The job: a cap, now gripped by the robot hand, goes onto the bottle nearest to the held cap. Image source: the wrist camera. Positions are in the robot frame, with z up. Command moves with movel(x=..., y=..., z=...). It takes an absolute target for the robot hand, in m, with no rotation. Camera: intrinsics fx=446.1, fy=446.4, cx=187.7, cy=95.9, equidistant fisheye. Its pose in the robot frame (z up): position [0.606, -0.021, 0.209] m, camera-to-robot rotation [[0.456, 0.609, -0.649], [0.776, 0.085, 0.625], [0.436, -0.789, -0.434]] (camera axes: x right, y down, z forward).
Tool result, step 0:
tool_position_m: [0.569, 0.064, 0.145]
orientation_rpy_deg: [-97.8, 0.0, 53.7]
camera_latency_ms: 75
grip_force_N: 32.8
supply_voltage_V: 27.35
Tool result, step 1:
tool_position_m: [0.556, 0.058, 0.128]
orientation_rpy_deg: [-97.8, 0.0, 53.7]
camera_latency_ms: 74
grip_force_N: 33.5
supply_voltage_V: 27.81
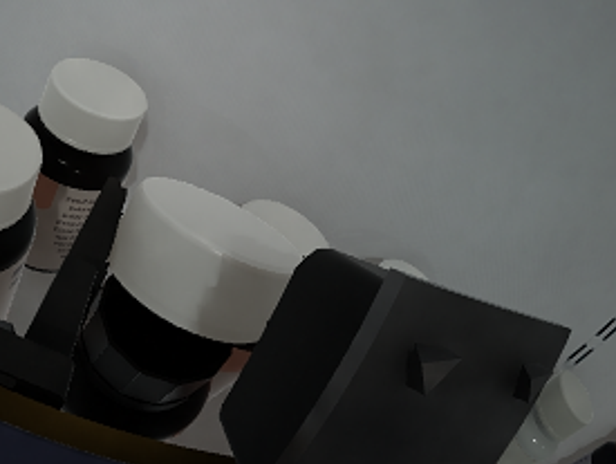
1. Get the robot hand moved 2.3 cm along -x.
movel(x=0.533, y=0.058, z=0.128)
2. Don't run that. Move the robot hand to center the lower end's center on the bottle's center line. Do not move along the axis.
movel(x=0.558, y=0.059, z=0.128)
